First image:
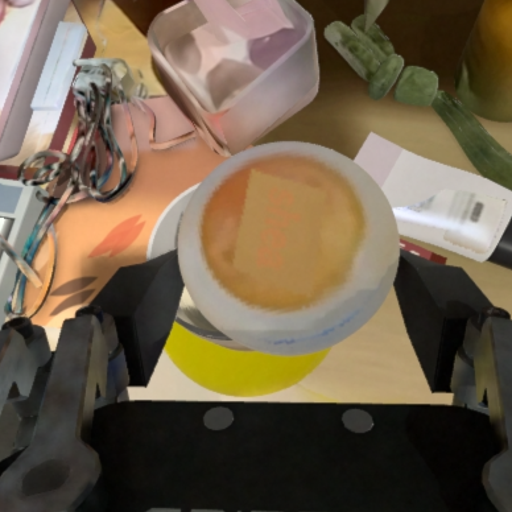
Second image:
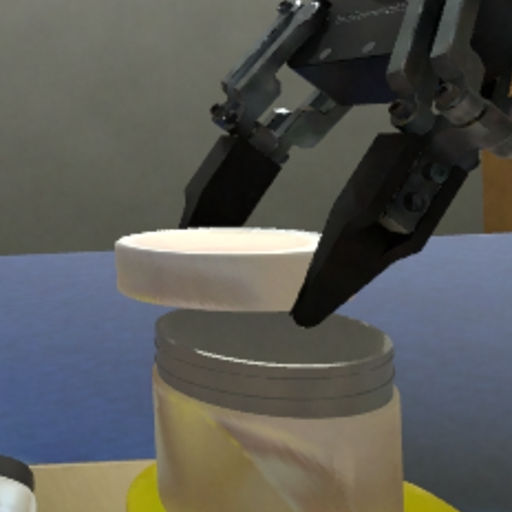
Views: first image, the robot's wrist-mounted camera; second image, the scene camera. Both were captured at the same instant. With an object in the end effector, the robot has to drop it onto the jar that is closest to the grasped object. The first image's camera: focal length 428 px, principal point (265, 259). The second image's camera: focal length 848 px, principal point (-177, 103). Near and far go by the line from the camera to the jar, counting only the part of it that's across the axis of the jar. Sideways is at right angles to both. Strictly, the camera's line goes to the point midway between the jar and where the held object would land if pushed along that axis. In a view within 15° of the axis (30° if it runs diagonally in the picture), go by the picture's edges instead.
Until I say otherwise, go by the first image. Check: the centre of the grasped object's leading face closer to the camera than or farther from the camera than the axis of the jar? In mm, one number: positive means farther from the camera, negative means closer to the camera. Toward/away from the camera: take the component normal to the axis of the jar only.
-12.6

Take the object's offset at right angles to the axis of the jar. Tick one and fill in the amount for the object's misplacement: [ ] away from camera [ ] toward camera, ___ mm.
Toward camera, 12.6 mm

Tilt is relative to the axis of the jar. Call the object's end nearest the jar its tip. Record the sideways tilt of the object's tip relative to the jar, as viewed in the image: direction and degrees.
Left, 3.5°

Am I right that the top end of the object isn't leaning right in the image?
No

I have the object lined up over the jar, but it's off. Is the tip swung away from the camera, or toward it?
Away from the camera.

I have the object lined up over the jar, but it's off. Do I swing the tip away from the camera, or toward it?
Toward the camera.

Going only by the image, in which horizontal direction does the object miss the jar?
Rightward

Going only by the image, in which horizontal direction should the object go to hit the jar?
Leftward
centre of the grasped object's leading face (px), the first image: (287, 253)
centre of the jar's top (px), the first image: (227, 251)
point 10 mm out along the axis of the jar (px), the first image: (221, 243)
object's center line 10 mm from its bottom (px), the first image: (287, 244)
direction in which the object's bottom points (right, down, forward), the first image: [0.05, 0.27, 0.96]
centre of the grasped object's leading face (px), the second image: (230, 289)
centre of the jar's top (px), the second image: (266, 330)
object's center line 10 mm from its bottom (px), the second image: (228, 258)
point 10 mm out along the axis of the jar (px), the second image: (265, 297)
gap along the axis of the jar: 6.5 mm
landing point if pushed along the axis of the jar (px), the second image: (231, 309)
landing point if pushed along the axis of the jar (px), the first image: (288, 258)

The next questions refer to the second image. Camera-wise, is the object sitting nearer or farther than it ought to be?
farther
